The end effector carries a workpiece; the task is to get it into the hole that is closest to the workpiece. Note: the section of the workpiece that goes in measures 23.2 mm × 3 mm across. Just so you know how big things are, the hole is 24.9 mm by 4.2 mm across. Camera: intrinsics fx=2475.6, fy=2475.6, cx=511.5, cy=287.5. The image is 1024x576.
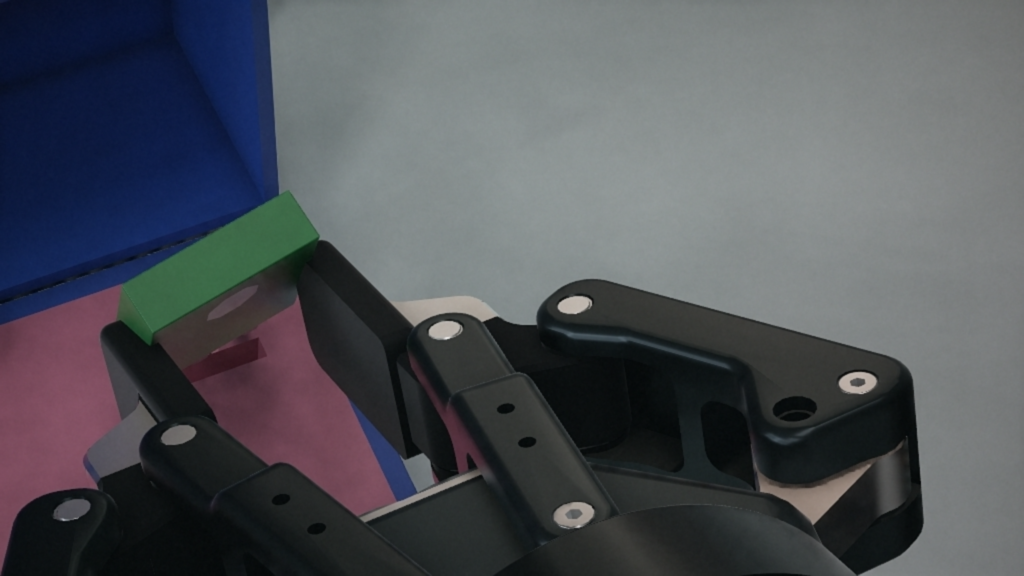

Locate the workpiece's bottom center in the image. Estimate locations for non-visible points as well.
[194, 360]
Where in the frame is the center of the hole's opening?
[195, 370]
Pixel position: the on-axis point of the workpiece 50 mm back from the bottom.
[219, 268]
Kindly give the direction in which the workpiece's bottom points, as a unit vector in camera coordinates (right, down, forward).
[-0.20, 0.31, 0.93]
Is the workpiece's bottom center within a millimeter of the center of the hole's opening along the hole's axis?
Yes
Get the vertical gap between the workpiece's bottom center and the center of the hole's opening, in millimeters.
0.5 mm
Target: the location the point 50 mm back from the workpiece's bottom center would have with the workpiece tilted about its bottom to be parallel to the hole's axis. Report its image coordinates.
[191, 208]
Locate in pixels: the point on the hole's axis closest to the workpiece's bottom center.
[195, 369]
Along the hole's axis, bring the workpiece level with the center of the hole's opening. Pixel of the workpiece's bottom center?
[194, 361]
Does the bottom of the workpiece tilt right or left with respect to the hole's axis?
Left
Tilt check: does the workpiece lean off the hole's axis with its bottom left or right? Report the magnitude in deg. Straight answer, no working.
Left, 4.6°
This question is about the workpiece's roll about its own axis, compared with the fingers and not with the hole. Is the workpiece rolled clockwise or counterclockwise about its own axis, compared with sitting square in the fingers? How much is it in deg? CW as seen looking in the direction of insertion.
Counterclockwise, 9.3°
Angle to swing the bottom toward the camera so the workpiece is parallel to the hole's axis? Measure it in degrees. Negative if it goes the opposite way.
11.5
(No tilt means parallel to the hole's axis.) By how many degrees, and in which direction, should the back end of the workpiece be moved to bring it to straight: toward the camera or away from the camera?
11.5°, away from the camera
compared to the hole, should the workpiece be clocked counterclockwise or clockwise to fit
clockwise
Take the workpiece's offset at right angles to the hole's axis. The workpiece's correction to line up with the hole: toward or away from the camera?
Toward
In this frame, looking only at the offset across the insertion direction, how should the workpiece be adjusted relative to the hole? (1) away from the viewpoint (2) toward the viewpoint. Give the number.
2
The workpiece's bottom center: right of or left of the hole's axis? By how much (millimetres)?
Left, 0.2 mm
